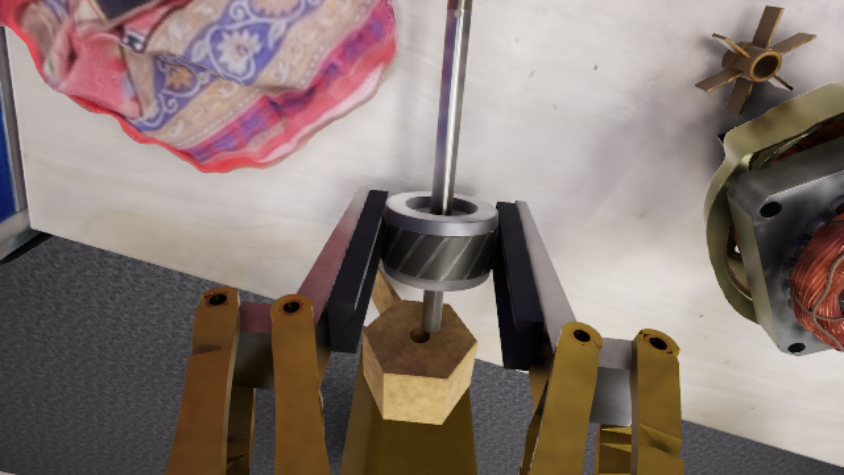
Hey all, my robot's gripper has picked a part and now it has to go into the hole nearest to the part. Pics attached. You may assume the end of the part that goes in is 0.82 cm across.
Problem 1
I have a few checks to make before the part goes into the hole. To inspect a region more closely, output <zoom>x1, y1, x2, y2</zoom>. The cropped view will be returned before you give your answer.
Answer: <zoom>350, 240, 490, 380</zoom>
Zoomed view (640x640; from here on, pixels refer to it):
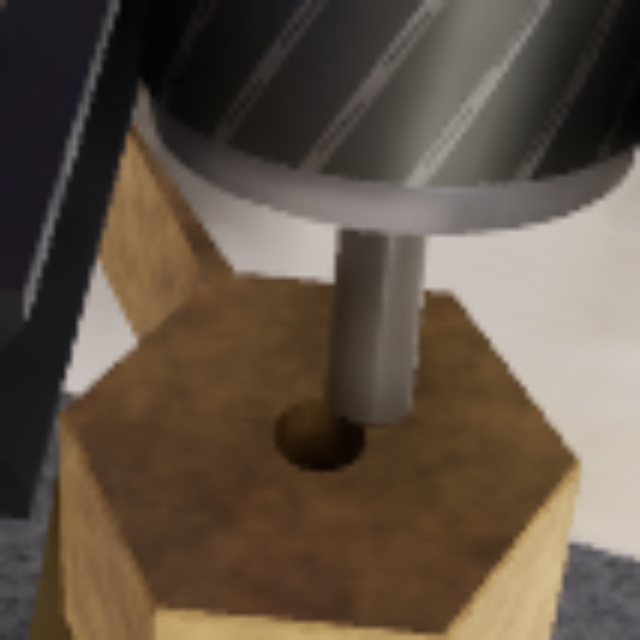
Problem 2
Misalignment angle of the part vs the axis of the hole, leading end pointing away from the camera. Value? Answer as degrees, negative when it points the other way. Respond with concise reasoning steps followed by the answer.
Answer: Leading end at (367, 406)
30 mm back along its center line: (394, 108)
If it were straight, that would be at (391, 152)
The difference has a component of 52.2 px further from the camera
At about 7.19 px/mm, that's 52.2 / 7.19 = 7.3 mm
Its back end leans asin(7.3 / 30) = 14° that way, so its leading end points nearer to the camera
=> -14
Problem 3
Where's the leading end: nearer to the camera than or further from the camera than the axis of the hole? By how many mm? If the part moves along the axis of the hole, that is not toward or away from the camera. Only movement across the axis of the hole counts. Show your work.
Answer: Leading end at (367, 406), hole at (319, 435)
Gap along the axis ≈ 3.8 mm
Pushed straight in, it lands at (364, 434)
Its miss has a component of 4.8 px further from the camera
Scale that way ≈ 8.0 px/mm
Offset = 4.8 / 8.0 = 0.6 mm
=> Further, 0.6 mm
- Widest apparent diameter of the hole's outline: 95 px
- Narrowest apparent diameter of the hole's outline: 71 px
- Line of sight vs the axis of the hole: 43°
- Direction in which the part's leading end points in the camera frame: [-0.07, 0.94, 0.34]
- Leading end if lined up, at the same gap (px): (321, 406)
